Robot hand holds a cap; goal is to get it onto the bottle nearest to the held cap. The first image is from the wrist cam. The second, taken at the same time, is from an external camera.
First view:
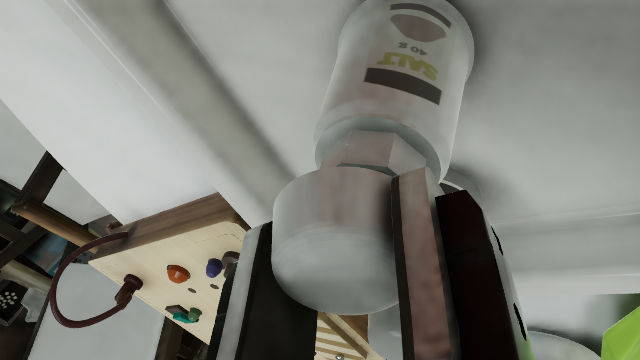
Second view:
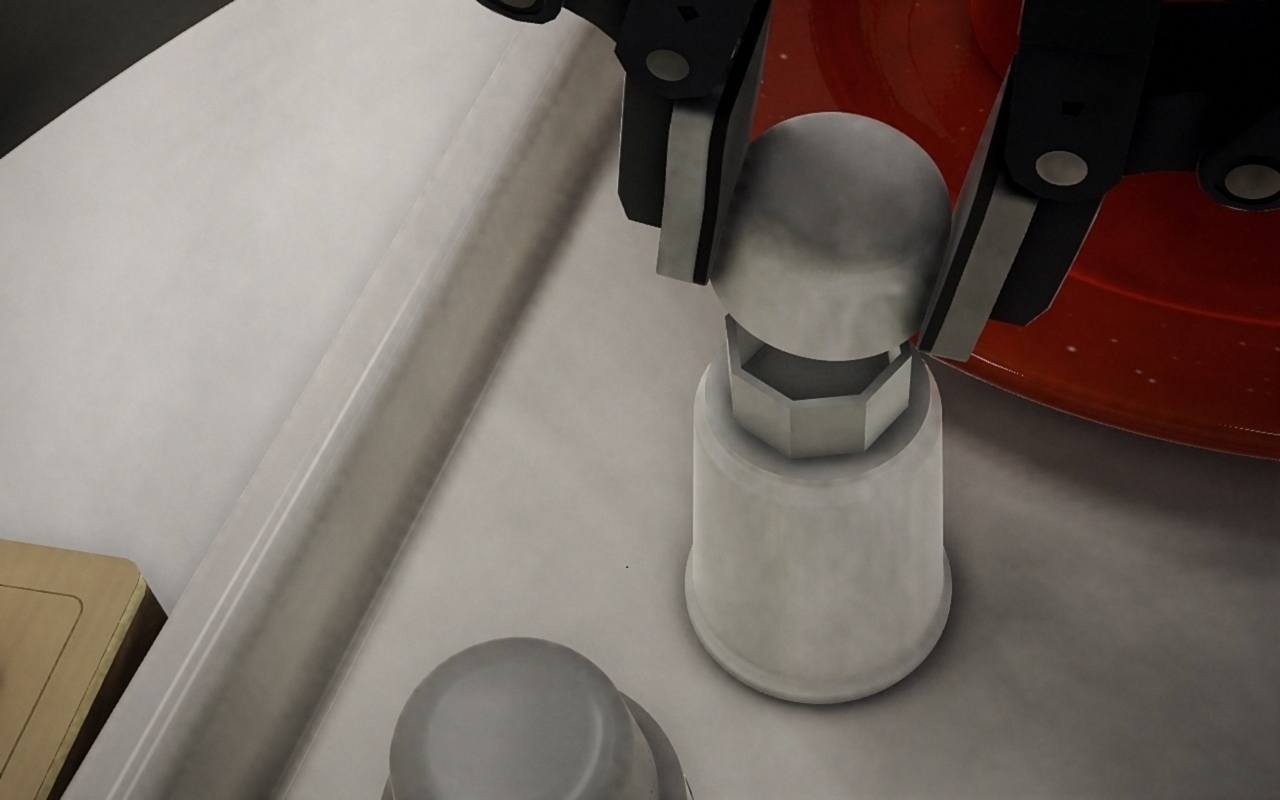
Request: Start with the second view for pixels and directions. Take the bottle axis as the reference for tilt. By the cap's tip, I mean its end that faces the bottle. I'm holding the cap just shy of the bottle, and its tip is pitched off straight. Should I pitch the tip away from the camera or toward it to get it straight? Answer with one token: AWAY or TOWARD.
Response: TOWARD
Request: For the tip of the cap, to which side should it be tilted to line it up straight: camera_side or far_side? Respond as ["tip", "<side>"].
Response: ["tip", "camera_side"]
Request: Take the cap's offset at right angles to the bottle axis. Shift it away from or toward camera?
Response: Toward
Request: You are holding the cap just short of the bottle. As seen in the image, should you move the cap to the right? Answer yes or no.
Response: No
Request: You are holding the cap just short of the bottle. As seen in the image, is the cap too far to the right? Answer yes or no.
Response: Yes
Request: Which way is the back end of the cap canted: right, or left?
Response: It's canted right.
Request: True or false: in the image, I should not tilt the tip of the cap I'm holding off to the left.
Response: True
